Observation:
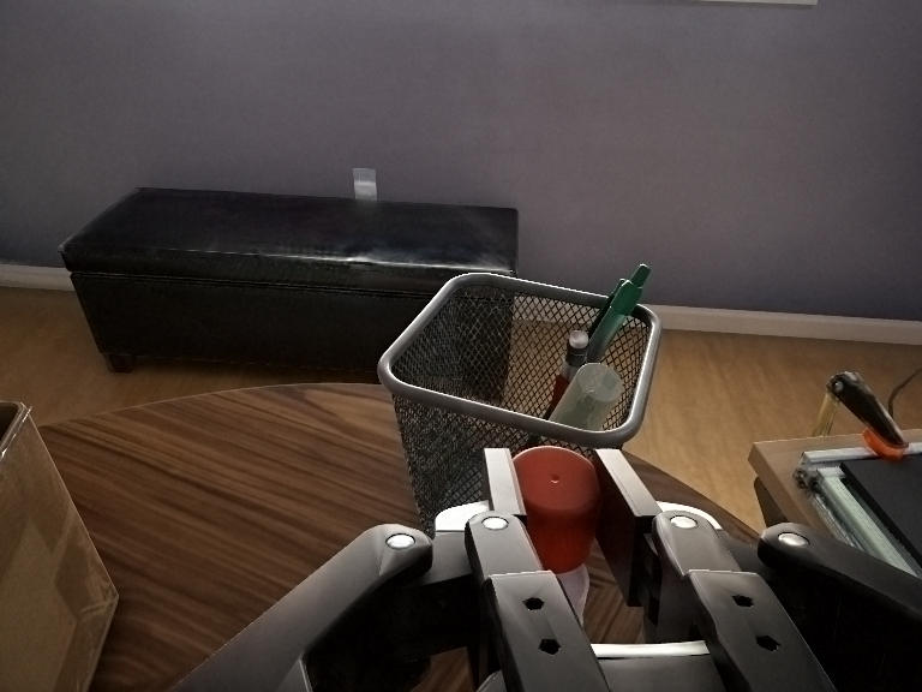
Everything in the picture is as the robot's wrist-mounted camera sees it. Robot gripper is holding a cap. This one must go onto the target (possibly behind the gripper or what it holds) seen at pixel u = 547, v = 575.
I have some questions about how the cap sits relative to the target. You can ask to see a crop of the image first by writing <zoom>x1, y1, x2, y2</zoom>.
<zoom>460, 450, 670, 660</zoom>
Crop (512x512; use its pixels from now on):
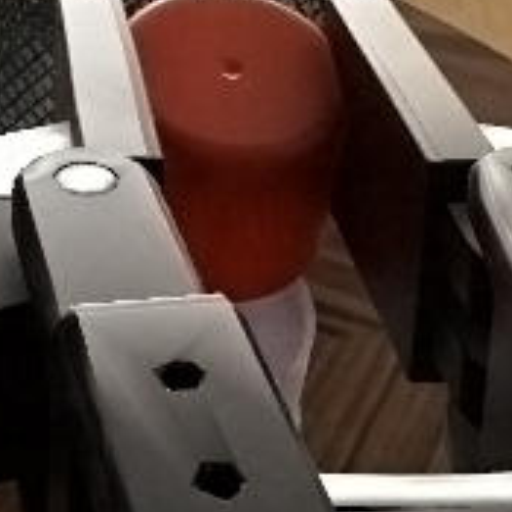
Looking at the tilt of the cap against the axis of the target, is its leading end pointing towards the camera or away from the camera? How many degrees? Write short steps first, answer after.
Leading end at [207, 204]
20 mm back along its center line: [229, 78]
If it were straight, that would be at [229, 79]
The difference has a component of 0.3 px away from the camera
At about 6.94 px/mm, that's 0.3 / 6.94 = 0.0 mm
Its top leans asin(0.0 / 20) = 0° that way
Answer: 0°
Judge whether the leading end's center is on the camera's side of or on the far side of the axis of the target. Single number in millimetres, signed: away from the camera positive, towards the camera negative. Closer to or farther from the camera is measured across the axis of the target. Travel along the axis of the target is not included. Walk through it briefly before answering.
Leading end at [207, 204], target at [214, 305]
Gap along the axis ≈ 12.9 mm
Pushed straight on, it lands at [195, 276]
Its miss has a component of 23.9 px away from the camera
Scale that way ≈ 7.23 px/mm
Offset = 23.9 / 7.23 = 3.3 mm
Answer: +3.3
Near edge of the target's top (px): [198, 395]
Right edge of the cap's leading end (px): [324, 231]
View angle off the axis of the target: 37°
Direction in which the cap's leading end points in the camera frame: [-0.04, 0.82, 0.56]
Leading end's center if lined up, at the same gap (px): [227, 233]
